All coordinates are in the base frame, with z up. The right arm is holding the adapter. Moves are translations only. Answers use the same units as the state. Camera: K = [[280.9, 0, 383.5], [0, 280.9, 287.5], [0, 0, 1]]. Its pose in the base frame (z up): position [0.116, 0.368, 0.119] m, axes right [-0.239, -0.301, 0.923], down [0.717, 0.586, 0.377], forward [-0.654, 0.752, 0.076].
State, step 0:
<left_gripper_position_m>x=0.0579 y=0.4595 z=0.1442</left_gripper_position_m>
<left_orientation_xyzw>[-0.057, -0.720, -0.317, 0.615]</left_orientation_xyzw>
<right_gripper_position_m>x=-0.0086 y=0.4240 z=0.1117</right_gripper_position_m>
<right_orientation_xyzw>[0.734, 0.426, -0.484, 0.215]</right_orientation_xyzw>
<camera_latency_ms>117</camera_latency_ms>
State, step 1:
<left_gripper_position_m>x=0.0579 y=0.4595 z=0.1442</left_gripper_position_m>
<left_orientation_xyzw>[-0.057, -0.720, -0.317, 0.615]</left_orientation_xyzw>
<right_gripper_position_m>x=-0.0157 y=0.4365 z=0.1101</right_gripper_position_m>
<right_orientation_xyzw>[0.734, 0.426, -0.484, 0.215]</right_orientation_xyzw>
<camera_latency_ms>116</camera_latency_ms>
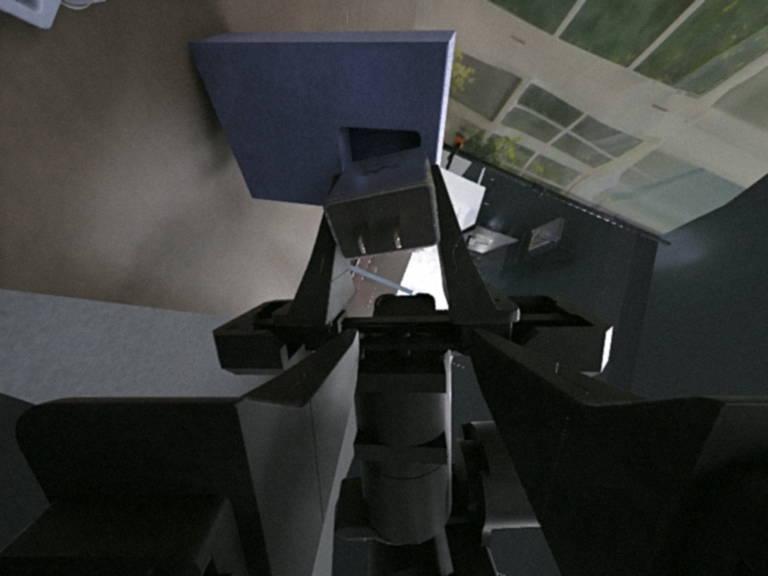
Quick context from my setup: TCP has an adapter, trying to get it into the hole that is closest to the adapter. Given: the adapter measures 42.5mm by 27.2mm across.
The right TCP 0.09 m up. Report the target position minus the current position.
x=0.0000 y=0.0000 z=0.0900

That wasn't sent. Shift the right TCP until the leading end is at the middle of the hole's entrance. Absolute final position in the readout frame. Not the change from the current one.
x=-0.0231 y=0.4305 z=0.1001
